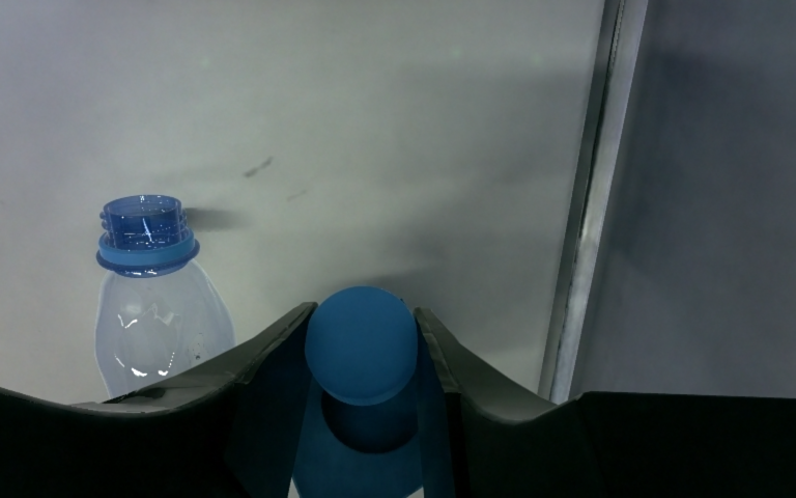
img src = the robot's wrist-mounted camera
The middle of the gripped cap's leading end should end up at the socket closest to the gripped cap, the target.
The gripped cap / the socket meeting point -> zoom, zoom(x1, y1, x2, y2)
zoom(210, 218, 490, 498)
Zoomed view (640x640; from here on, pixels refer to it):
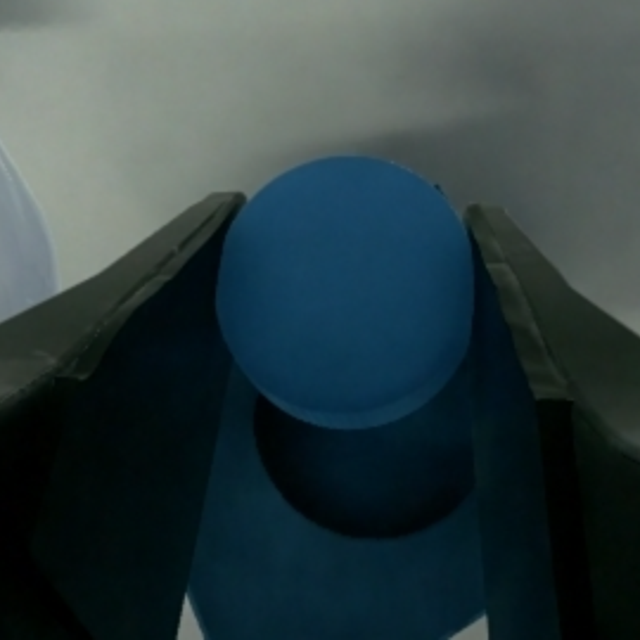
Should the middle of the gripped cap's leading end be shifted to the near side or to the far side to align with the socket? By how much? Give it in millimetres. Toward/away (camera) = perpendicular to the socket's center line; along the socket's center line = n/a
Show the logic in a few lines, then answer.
Leading end at (352, 299), socket at (376, 407)
Gap along the axis ≈ 26.6 mm
Pushed straight in, it lands at (342, 362)
Its miss has a component of 36.0 px to the far side
Scale that way ≈ 6.66 px/mm
Offset = 36.0 / 6.66 = 5.4 mm
Answer: 5.4 mm to the near side
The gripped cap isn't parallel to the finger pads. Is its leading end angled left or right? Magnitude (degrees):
2° right
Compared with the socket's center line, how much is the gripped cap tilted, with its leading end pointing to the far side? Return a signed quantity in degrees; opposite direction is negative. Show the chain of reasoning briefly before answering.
Leading end at (352, 299)
10 mm back along its center line: (345, 280)
If it were straight, that would be at (357, 269)
The difference has a component of 11.7 px to the near side
At about 7.73 px/mm, that's 11.7 / 7.73 = 1.5 mm
Its rear end leans asin(1.5 / 10) = 9° that way, so its leading end points to the far side
Answer: 9
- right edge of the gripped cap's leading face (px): (475, 322)
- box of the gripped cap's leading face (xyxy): [229, 182, 476, 429]
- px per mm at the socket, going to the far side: 6.8
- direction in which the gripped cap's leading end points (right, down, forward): [0.02, 0.44, 0.90]
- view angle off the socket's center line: 16°
